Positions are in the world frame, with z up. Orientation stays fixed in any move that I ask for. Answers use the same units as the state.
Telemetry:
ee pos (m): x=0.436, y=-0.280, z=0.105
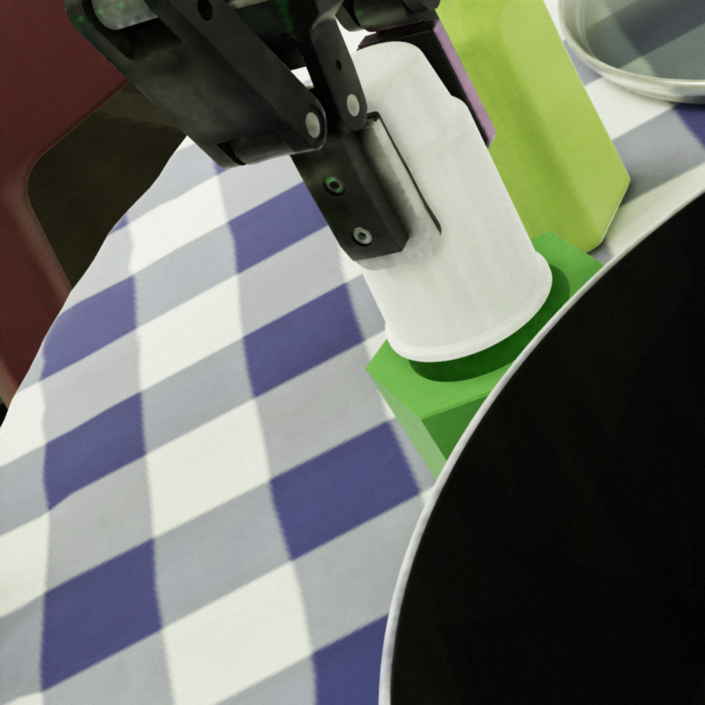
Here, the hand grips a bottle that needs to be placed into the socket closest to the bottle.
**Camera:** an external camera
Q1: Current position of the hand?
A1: x=0.436, y=-0.280, z=0.105
